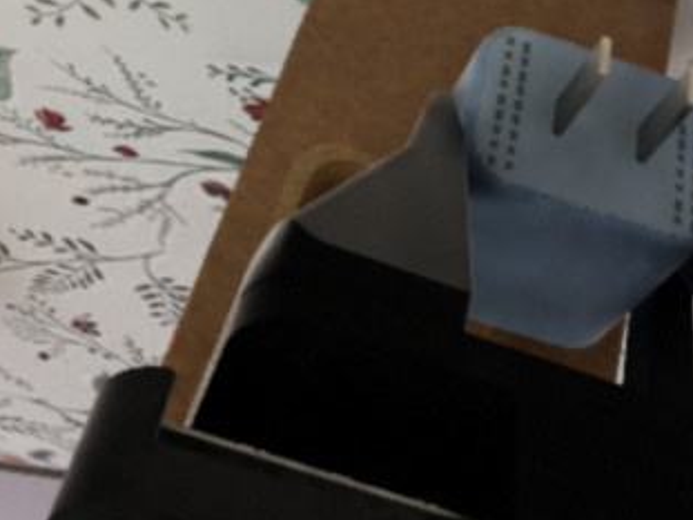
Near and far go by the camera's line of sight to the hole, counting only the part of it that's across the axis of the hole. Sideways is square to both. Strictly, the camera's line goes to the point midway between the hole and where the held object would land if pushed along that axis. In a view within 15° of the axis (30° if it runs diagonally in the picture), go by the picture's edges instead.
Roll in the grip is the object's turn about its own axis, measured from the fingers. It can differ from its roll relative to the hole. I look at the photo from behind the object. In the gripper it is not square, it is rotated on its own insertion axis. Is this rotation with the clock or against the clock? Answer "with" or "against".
against

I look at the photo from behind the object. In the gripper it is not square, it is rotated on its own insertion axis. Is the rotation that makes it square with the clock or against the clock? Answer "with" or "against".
with

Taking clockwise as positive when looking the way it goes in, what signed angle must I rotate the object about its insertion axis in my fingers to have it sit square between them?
2.4°

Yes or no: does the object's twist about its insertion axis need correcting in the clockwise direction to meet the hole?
Yes

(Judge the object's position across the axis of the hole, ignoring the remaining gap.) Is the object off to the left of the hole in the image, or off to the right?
It's off to the right.

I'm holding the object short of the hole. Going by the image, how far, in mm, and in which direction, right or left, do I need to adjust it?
14 mm, left
